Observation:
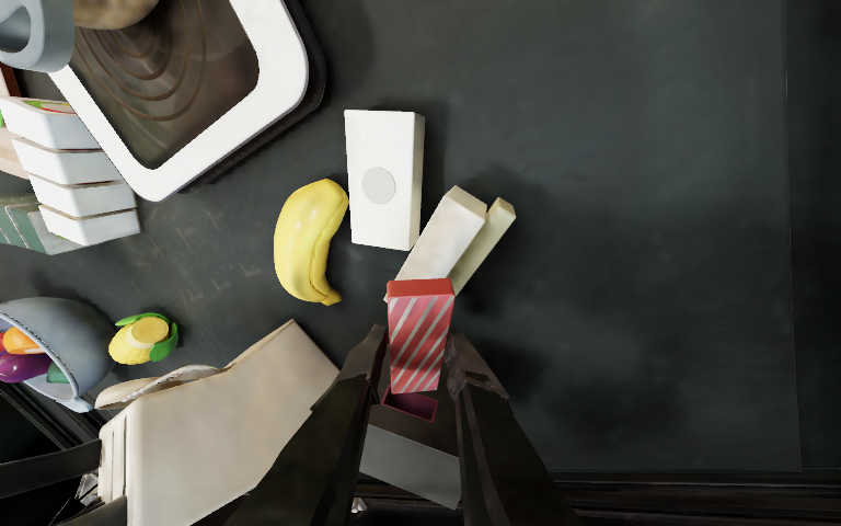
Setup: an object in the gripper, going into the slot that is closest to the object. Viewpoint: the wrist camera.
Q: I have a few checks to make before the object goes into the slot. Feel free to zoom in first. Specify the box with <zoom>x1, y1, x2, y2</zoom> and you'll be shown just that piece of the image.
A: <zoom>290, 230, 530, 470</zoom>
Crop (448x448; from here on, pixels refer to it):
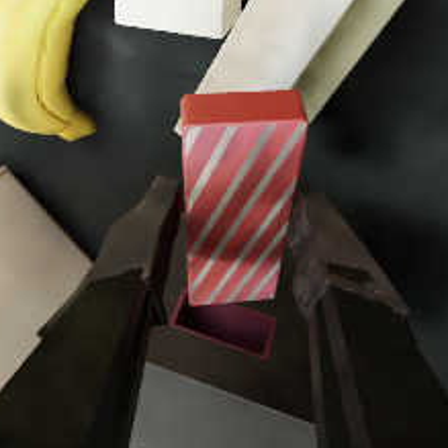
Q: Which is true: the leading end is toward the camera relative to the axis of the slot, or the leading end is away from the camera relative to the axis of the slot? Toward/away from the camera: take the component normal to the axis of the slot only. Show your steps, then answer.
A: Leading end at (231, 287), slot at (223, 321)
Gap along the axis ≈ 20.9 mm
Pushed straight in, it lands at (221, 333)
Its miss has a component of 12.4 px toward the camera
Scale that way ≈ 2.87 px/mm
Offset = 12.4 / 2.87 = 4.3 mm
So: toward
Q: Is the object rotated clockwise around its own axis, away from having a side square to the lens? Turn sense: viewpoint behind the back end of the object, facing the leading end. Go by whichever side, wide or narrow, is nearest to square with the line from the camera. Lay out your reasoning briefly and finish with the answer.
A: Across its leading end, its midline runs from (188, 291) to (272, 283)
Square to the camera, that would run from (189, 284) to (273, 290)
So it's rolled about 10° counterclockwise
So: no
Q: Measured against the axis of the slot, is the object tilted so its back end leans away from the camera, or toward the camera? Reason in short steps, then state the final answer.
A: If it were straight, the object would be seen about 40° from end-on
It's seen about 26° from end-on
Its back end leans 40 - 26 = 14° toward the camera, so its leading end points away from the camera
So: toward
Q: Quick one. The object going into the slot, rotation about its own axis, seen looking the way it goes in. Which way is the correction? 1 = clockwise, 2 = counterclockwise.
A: 1
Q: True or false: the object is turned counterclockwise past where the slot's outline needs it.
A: True
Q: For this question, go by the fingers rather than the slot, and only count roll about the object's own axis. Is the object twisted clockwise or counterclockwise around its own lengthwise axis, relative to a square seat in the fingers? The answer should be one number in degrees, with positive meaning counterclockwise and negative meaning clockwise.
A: 8
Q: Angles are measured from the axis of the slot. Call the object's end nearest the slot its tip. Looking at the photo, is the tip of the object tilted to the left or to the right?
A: To the right.
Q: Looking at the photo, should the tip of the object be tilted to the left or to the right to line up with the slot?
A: To the left.
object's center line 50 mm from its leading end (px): (238, 183)
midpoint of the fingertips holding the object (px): (237, 186)
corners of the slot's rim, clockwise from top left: (188, 289), (271, 318), (262, 356), (173, 324)
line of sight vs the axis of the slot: 37 degrees
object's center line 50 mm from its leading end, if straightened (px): (260, 150)
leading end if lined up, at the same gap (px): (233, 275)
